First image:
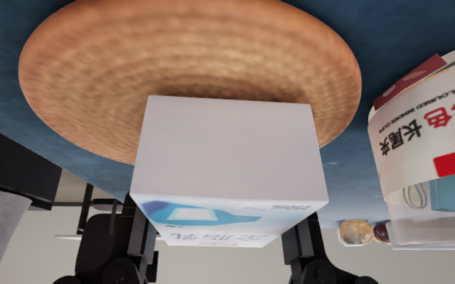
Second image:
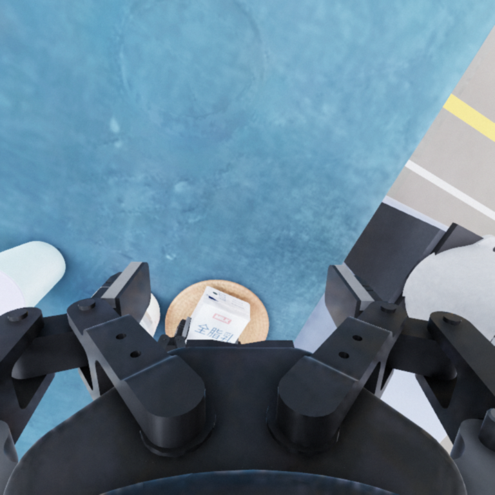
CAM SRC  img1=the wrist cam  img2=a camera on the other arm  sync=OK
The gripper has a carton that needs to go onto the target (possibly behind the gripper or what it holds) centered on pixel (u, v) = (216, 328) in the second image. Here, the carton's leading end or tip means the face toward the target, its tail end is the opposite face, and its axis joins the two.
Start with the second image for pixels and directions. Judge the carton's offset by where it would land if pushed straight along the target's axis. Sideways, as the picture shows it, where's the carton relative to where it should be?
Too far left
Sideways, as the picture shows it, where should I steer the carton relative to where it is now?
Further right
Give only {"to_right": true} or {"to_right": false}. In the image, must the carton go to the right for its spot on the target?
{"to_right": true}
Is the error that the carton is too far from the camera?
No
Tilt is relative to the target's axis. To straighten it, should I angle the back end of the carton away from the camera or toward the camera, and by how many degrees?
Toward the camera, 7 degrees
